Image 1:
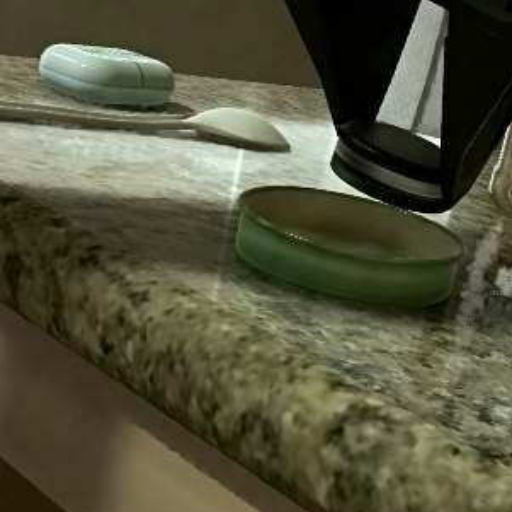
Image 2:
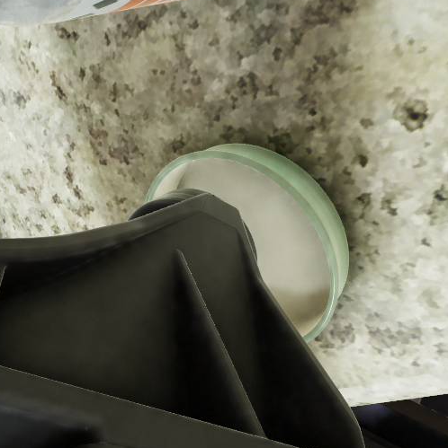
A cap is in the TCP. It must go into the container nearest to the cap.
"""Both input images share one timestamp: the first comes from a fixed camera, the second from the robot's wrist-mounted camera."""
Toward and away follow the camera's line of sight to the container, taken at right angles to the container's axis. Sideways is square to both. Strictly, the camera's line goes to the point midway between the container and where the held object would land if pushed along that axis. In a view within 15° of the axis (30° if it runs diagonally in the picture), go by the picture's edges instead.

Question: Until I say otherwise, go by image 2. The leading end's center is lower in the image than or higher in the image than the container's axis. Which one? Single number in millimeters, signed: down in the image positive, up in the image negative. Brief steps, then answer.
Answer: Leading end at [197, 250], container at [227, 259]
Gap along the axis ≈ 12.5 mm
Pushed straight in, it lands at [219, 233]
Its miss has a component of 25.4 px up in the image
Scale that way ≈ 3.06 px/mm
Offset = 25.4 / 3.06 = 8.3 mm
So: -8.3
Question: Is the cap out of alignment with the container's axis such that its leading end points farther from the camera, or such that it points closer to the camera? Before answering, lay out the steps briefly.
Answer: Leading end at [197, 250]
10 mm back along its center line: [180, 263]
If it were straight, that would be at [177, 265]
The difference has a component of 3.4 px closer to the camera
At about 2.24 px/mm, that's 3.4 / 2.24 = 1.5 mm
Its tail end leans asin(1.5 / 10) = 9° that way, so its leading end points farther from the camera
So: farther
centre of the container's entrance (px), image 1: [355, 220]
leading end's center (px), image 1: [389, 185]
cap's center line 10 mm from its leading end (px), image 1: [400, 157]
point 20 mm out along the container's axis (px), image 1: [368, 159]
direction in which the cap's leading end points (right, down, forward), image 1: [-0.37, 0.86, 0.36]
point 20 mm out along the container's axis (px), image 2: [192, 289]
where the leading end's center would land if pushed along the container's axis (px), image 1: [381, 223]
